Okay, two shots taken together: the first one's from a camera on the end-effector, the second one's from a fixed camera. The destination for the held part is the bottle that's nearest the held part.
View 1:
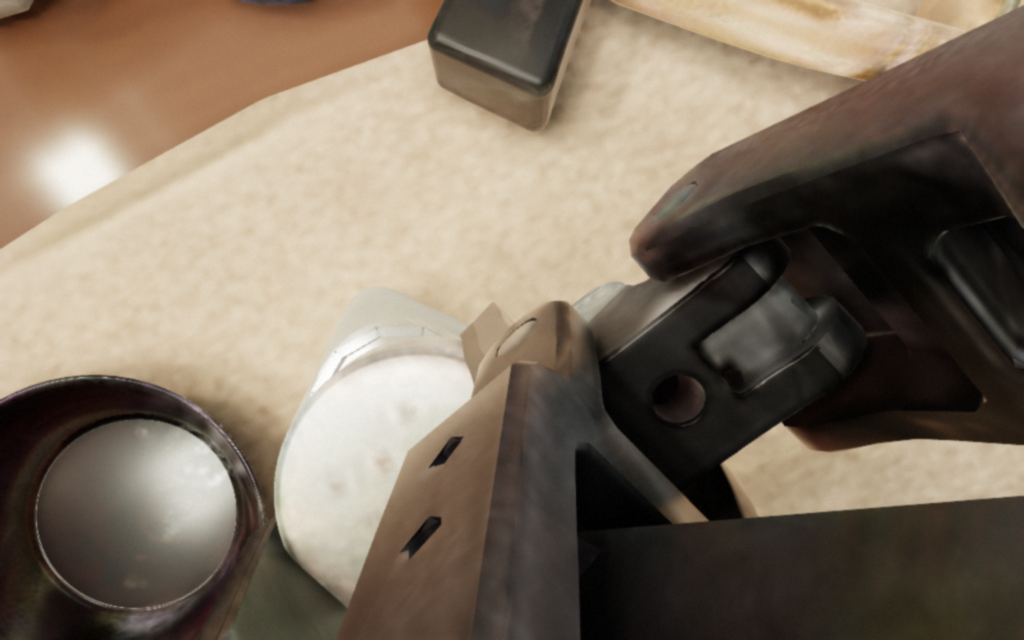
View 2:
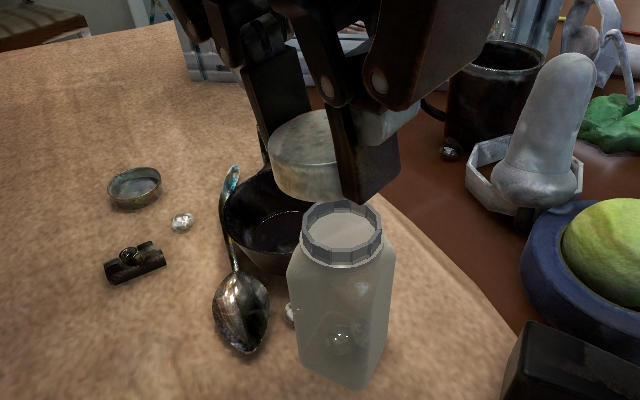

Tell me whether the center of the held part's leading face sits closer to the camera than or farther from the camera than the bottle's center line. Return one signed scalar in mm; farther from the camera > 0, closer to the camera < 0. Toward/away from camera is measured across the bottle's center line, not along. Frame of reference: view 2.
-6
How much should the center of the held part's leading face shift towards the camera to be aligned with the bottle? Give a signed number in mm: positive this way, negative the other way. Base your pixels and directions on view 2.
-6
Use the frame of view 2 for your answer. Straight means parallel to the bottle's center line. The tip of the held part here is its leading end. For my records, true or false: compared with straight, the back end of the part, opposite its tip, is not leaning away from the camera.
False
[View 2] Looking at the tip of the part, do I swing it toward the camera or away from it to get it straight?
Away
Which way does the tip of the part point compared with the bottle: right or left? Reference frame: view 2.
Right
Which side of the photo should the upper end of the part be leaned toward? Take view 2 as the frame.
The right.
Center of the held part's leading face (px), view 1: x=427, y=466
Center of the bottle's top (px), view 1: x=399, y=415
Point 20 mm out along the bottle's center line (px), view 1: x=393, y=428
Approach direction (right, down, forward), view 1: [-0.08, 0.01, 1.00]
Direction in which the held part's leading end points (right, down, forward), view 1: [-0.04, -0.08, 1.00]
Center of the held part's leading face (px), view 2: x=328, y=170
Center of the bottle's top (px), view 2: x=341, y=222
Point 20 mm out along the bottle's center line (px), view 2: x=340, y=186
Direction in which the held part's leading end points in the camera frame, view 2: [0.13, 0.78, 0.61]
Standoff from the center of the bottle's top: 33 mm
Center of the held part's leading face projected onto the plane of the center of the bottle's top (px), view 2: x=331, y=231
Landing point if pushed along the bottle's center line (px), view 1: x=431, y=437
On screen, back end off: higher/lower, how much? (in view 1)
Lower, 5°
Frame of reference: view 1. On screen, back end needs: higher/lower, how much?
Higher, 5°
